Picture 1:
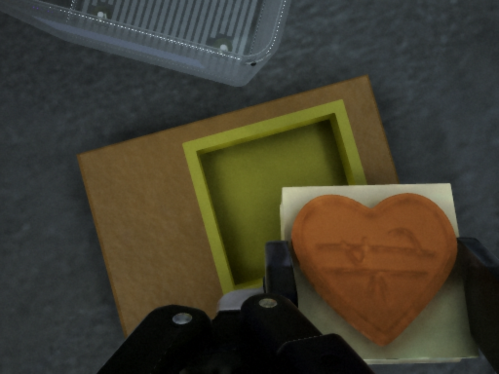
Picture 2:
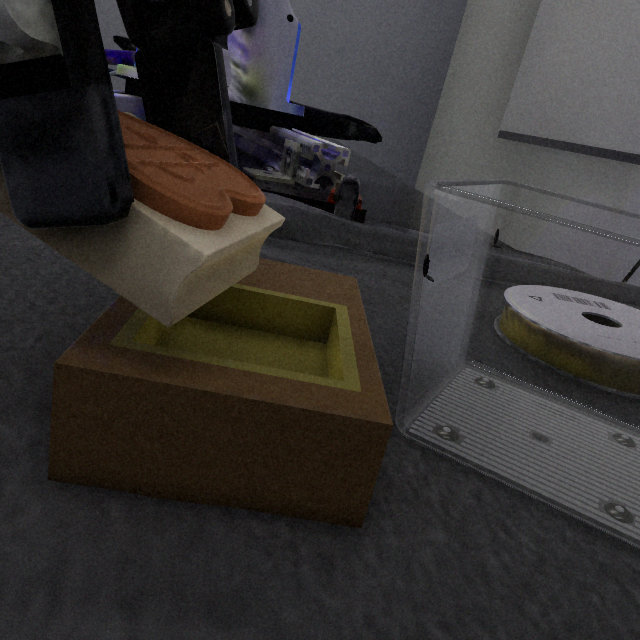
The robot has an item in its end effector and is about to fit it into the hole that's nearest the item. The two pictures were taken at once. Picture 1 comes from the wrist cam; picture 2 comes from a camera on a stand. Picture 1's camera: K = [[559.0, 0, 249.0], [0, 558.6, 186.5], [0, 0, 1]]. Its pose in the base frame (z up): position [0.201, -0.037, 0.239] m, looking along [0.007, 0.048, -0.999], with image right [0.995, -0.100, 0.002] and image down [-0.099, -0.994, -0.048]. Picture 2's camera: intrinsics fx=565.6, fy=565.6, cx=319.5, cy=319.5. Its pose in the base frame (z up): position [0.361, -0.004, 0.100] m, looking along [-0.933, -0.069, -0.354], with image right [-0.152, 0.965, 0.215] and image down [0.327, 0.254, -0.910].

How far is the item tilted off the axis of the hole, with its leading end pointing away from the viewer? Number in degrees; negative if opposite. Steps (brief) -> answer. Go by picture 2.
If it were straight, the item would be seen about 74° from end-on
It's seen about 66° from end-on
Its back end leans 74 - 66 = 8° toward the viewer, so its leading end points away from the viewer
Answer: +8
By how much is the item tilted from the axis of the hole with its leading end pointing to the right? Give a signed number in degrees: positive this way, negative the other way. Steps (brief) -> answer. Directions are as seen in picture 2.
Leading end at [131, 234]
20 mm back along its center line: [166, 161]
If it were straight, that would be at [139, 149]
The difference has a component of 28.8 px to the right
At about 4.68 px/mm, that's 28.8 / 4.68 = 6.2 mm
Its back end leans asin(6.2 / 20) = 18° that way, so its leading end points to the left
Answer: -18
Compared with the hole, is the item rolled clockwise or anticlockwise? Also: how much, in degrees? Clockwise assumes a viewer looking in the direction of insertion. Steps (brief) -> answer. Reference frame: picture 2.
Across its leading end, its midline runs from [43, 174] to [219, 294]
Matched to the hole, that would run from [28, 178] to [226, 286]
So it's rolled about 14° clockwise
Answer: Clockwise, 14°
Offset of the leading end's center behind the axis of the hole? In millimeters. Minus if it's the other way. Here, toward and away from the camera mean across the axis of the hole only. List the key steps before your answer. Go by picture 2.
Leading end at [131, 234], hole at [250, 321]
Gap along the axis ≈ 22.4 mm
Pushed straight in, it lands at [122, 320]
Its miss has a component of 16.6 px toward the viewer
Scale that way ≈ 1.48 px/mm
Offset = 16.6 / 1.48 = 11.2 mm
Answer: -11.2
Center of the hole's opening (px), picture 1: [284, 200]
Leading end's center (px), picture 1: [364, 280]
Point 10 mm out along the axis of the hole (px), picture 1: [286, 200]
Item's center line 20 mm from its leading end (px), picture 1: [376, 264]
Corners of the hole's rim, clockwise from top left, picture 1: [195, 150], [334, 112], [374, 250], [234, 290]
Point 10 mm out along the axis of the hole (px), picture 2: [256, 288]
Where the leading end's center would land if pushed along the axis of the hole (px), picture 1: [351, 272]
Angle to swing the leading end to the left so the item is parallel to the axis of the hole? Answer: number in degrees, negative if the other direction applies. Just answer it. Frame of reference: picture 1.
+1
